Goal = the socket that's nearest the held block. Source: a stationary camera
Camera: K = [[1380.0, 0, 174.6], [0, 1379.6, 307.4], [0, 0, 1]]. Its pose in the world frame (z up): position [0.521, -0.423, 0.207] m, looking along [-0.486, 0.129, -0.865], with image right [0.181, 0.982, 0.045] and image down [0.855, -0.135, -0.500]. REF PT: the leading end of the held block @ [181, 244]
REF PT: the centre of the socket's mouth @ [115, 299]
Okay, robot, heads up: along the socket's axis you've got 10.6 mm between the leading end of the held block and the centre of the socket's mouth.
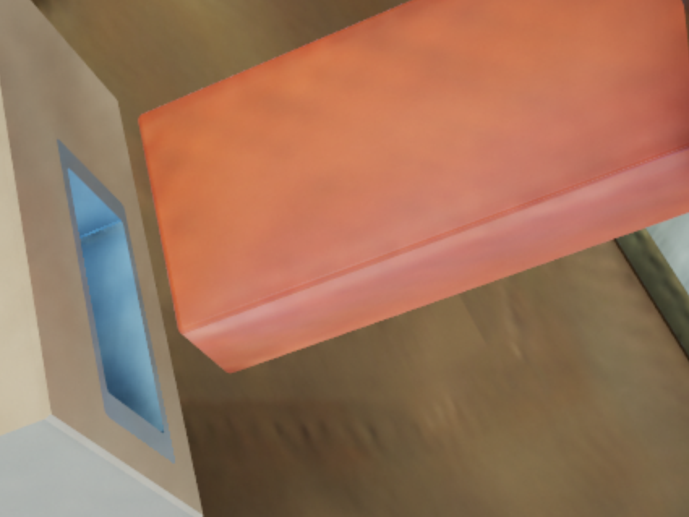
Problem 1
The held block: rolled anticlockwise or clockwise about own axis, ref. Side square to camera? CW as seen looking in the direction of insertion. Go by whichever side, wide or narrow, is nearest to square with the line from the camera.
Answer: Clockwise
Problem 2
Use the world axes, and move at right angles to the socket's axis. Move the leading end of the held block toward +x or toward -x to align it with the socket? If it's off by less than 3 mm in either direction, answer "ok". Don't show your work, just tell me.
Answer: ok
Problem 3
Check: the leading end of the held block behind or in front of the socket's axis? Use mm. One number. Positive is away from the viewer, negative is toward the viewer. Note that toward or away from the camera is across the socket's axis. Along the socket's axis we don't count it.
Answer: -3.2
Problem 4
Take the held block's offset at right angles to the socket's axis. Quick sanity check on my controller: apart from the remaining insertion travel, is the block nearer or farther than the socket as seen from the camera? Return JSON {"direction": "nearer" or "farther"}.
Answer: {"direction": "nearer"}
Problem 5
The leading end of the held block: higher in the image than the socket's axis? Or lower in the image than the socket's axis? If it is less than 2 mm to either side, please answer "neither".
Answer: Higher
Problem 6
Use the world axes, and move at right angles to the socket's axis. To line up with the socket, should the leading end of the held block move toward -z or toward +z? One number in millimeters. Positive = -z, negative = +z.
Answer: 3.9
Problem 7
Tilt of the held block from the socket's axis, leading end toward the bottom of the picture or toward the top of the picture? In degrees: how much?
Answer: 1 degree up
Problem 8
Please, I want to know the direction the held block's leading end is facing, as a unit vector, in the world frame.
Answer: [-0.02, -0.88, -0.47]
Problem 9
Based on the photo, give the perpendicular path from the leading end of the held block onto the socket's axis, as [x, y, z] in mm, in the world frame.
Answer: [0.9, 2.0, -3.9]
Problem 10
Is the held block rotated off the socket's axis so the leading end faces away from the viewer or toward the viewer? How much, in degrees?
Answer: 1 degree away
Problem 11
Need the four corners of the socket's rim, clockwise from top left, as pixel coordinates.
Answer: [66, 166], [122, 221], [165, 434], [107, 391]
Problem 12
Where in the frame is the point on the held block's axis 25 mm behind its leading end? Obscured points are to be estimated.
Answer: [391, 163]
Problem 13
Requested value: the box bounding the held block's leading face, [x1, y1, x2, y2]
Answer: [135, 114, 227, 376]
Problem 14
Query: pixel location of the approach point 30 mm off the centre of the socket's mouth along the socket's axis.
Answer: [356, 204]
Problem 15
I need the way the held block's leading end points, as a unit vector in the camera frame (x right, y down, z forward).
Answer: [-0.89, 0.33, 0.30]
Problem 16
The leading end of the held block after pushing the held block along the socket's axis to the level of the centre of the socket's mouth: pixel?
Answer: [97, 278]
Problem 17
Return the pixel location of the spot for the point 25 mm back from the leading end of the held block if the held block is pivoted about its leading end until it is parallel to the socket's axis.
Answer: [391, 160]
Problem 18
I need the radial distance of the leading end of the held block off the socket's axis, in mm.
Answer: 4.4
